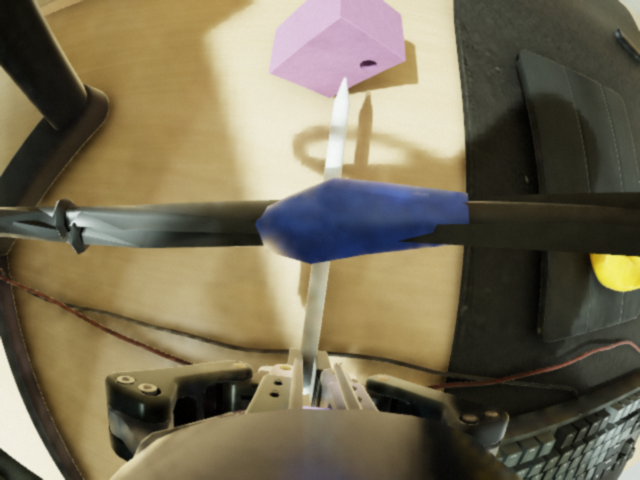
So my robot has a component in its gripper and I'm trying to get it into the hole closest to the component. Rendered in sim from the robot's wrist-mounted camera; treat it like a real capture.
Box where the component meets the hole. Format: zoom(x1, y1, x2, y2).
zoom(300, 30, 400, 130)
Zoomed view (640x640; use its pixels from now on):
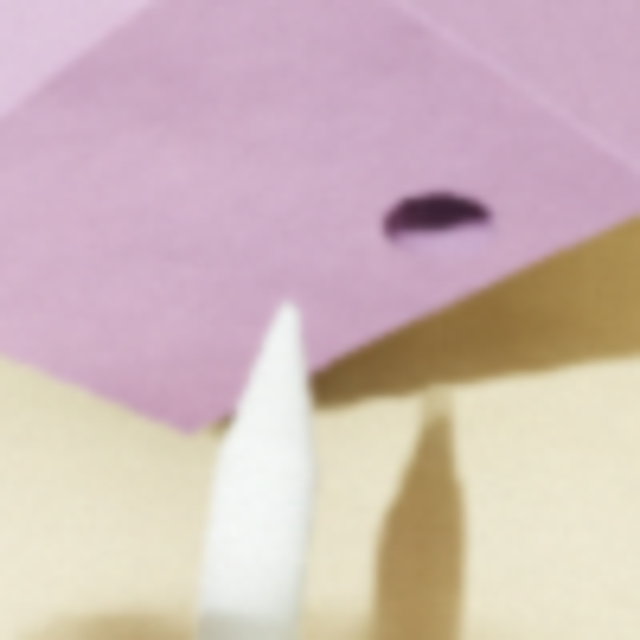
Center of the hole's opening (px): (441, 227)
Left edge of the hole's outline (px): (382, 224)
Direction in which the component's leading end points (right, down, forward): [0.13, -0.99, 0.03]
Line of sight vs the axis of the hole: 54°
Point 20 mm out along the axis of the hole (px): (442, 404)
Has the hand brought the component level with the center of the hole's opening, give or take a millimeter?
No
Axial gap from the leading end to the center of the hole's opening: 10 mm
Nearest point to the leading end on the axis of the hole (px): (441, 314)
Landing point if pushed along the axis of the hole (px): (292, 220)
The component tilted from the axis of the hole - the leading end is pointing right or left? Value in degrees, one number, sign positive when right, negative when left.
4
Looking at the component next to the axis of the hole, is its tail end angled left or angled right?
Left
